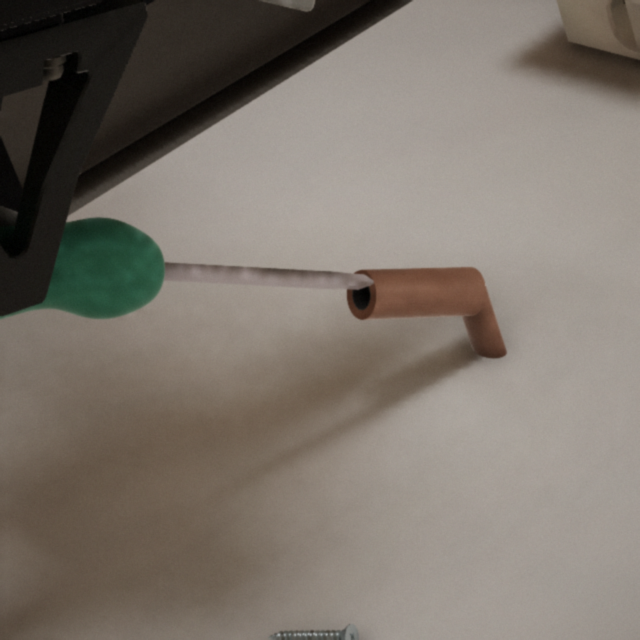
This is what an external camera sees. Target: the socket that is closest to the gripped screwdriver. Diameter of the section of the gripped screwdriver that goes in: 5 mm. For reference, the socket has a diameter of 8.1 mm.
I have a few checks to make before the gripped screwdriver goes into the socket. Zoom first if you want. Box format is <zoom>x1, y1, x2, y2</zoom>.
<zoom>300, 160, 480, 340</zoom>
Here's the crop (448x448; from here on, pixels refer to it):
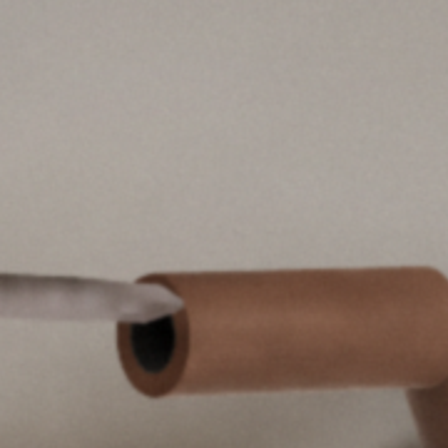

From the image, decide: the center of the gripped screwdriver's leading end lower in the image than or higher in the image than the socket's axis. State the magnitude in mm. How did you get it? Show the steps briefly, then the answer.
Leading end at (181, 305), socket at (152, 335)
Gap along the axis ≈ 2.0 mm
Pushed straight in, it lands at (196, 304)
Its miss has a component of 29.6 px toward the top of the picture
Scale that way ≈ 8.86 px/mm
Offset = 29.6 / 8.86 = 3.3 mm
=> 3.3 mm higher

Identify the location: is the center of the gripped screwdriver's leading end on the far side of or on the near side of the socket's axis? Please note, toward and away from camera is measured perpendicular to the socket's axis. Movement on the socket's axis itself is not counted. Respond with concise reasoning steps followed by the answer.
Leading end at (181, 305), socket at (152, 335)
Gap along the axis ≈ 2.0 mm
Pushed straight in, it lands at (196, 304)
Its miss has a component of 44.2 px to the near side
Scale that way ≈ 5.34 px/mm
Offset = 44.2 / 5.34 = 8.3 mm
=> Near side

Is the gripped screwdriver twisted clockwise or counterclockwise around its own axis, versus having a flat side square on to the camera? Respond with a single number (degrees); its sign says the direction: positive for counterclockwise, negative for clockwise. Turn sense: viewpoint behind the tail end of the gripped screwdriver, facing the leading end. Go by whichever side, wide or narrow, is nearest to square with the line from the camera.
+18

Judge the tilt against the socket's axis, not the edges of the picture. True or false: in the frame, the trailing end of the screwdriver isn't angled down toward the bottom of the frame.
True

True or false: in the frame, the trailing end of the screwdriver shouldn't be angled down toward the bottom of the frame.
False
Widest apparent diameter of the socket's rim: 70 px
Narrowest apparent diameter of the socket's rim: 42 px
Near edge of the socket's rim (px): (174, 335)
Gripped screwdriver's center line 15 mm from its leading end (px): (76, 300)
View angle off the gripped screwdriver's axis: 51°
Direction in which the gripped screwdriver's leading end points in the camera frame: [0.79, 0.03, 0.62]
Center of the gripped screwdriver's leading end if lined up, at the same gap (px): (138, 336)
